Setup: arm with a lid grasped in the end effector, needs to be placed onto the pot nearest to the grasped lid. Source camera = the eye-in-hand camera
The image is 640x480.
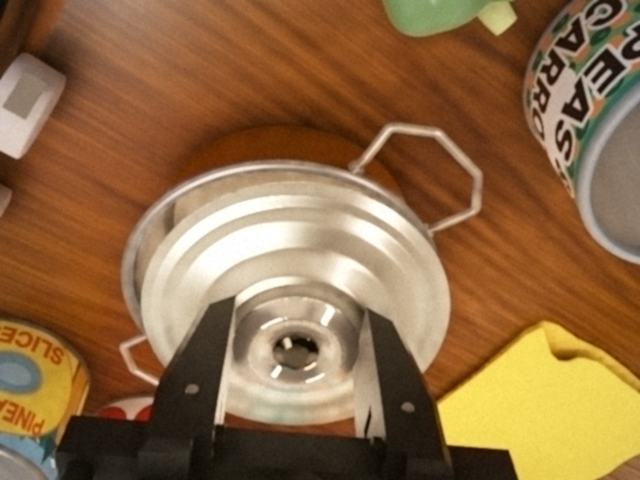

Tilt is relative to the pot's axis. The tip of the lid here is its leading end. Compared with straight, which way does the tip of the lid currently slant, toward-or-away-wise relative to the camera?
Away from the camera
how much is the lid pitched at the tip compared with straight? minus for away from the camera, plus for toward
-7°
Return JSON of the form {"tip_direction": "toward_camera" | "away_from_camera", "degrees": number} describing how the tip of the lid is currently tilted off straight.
{"tip_direction": "away_from_camera", "degrees": 7}
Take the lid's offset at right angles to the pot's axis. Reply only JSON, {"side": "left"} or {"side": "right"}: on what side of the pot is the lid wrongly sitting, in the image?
{"side": "right"}
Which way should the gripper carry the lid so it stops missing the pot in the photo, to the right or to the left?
It should carry it to the left.
